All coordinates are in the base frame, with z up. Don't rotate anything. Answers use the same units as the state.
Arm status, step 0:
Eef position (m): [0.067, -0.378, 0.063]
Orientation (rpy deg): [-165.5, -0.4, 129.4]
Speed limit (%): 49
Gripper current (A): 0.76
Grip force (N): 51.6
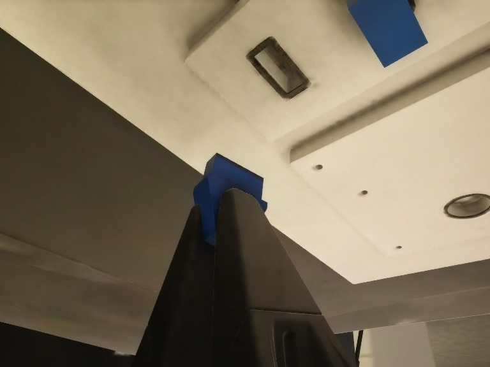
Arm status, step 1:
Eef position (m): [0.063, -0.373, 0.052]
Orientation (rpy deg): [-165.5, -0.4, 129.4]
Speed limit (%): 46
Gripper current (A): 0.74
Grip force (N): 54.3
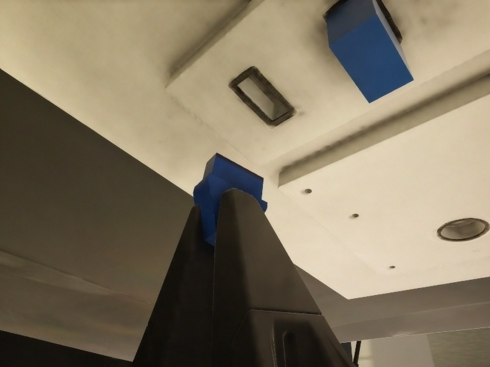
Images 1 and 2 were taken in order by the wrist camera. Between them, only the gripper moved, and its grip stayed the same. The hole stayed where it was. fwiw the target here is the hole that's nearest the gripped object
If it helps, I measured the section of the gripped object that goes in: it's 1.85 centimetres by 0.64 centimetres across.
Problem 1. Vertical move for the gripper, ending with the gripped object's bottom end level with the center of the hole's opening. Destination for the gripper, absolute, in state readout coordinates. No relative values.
[0.063, -0.373, 0.029]
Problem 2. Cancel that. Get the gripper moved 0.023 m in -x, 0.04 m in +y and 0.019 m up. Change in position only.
[-0.023, 0.040, 0.019]
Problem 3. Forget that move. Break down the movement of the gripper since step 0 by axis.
[-0.004, 0.005, -0.011]
